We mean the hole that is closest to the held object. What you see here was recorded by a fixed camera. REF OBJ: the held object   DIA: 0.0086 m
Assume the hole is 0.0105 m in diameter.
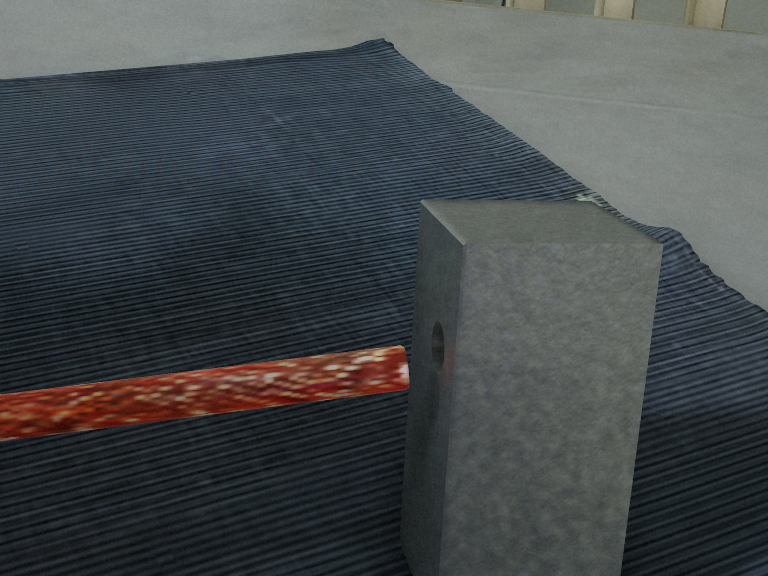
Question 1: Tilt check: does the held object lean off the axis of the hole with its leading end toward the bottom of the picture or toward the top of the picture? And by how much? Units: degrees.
Up, 6°

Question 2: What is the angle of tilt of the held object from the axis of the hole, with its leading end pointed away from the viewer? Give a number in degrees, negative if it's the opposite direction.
-5

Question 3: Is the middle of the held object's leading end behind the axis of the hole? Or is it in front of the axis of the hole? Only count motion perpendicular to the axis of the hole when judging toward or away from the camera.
In front

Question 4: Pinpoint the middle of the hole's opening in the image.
(437,347)

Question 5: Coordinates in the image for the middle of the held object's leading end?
(405,367)

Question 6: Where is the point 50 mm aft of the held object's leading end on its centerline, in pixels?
(142,400)

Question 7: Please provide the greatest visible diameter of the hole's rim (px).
53 px

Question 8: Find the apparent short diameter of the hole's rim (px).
13 px

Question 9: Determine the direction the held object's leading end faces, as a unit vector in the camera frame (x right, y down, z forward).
[0.99, -0.12, 0.10]

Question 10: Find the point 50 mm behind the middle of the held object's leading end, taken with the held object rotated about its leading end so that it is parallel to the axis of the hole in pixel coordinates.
(139,372)

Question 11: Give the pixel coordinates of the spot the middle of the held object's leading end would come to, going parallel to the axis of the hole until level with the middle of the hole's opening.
(441,366)
